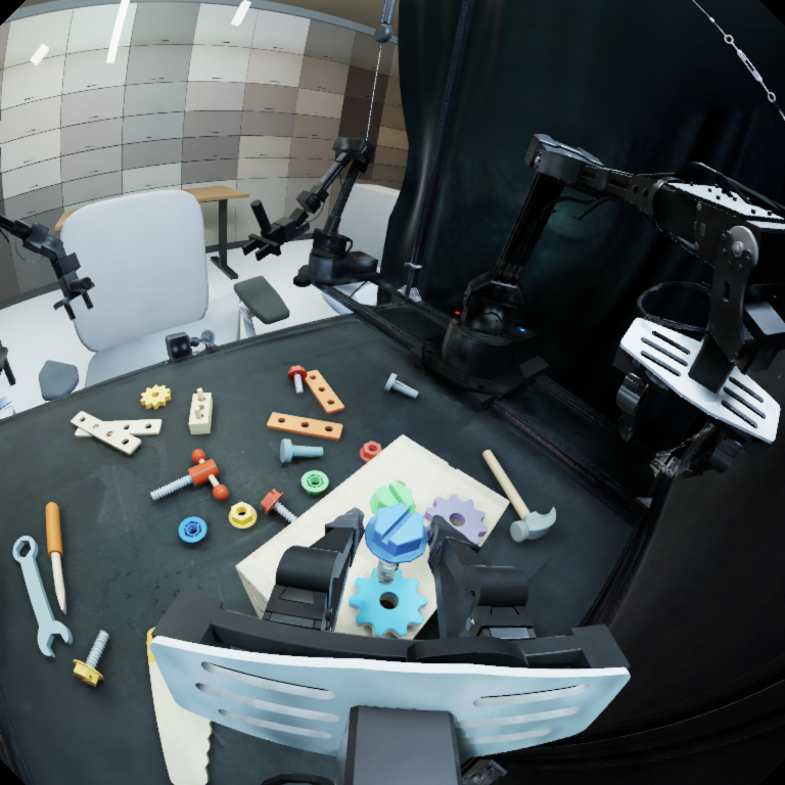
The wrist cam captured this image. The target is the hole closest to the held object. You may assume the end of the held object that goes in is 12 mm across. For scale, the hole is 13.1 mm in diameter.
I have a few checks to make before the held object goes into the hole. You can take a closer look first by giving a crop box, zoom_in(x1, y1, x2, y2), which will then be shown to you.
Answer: zoom_in(340, 540, 450, 650)
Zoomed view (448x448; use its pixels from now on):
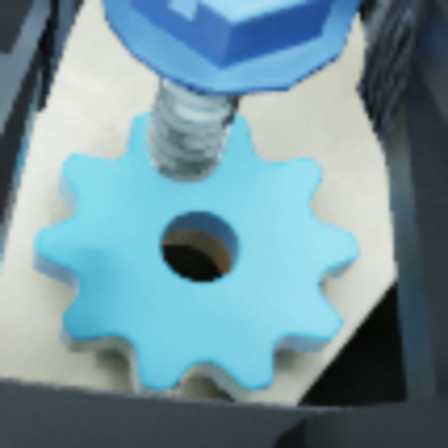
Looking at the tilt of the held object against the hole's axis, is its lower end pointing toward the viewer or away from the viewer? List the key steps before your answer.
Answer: Lower end at (184, 155)
30 mm back along its center line: (213, 55)
If it were straight, that would be at (217, 68)
The difference has a component of 10.9 px away from the viewer
At about 6.24 px/mm, that's 10.9 / 6.24 = 1.7 mm
Its upper end leans asin(1.7 / 30) = 3° that way, so its lower end points toward the viewer
Answer: Toward
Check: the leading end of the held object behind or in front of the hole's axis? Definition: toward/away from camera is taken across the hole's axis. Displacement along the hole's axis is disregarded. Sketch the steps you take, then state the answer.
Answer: Lower end at (184, 155), hole at (200, 246)
Gap along the axis ≈ 28.7 mm
Pushed straight in, it lands at (159, 221)
Its miss has a component of 8.7 px away from the viewer
Scale that way ≈ 5.3 px/mm
Offset = 8.7 / 5.3 = 1.6 mm
Answer: Behind
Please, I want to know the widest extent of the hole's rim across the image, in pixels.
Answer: 80 px
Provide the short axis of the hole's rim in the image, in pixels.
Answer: 70 px
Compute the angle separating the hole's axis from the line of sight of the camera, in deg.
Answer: 23°
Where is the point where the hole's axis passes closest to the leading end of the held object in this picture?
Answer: (229, 182)
